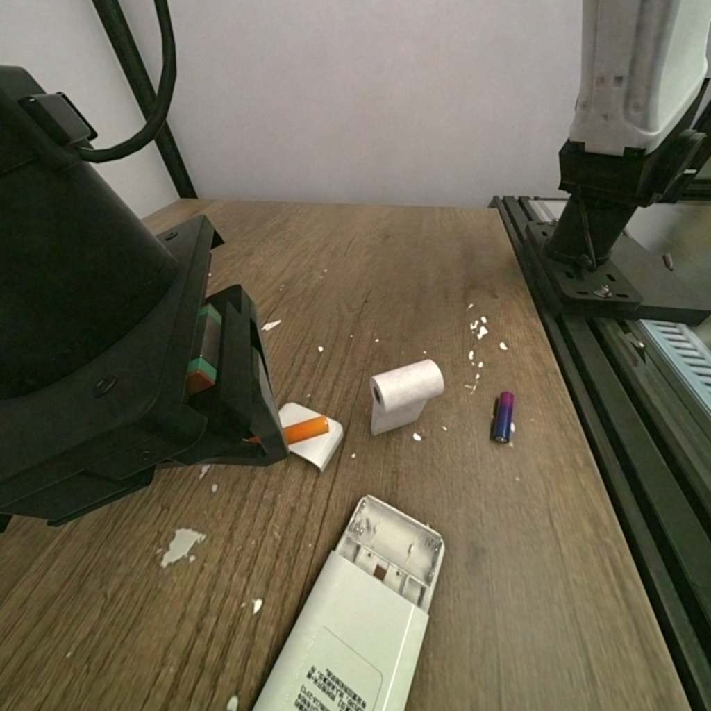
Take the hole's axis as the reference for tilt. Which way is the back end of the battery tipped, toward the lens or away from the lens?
Away from the lens

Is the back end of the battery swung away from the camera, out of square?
Yes

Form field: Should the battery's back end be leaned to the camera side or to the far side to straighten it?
The back end should be leaned 6° to the camera side.

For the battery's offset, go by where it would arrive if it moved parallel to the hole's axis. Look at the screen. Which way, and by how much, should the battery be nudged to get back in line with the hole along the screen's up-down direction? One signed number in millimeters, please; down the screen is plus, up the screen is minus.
-6.1 mm

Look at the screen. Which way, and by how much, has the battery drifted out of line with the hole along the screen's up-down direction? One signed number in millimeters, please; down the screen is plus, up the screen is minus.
+6.1 mm

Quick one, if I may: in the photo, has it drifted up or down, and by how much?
Down, 6.1 mm
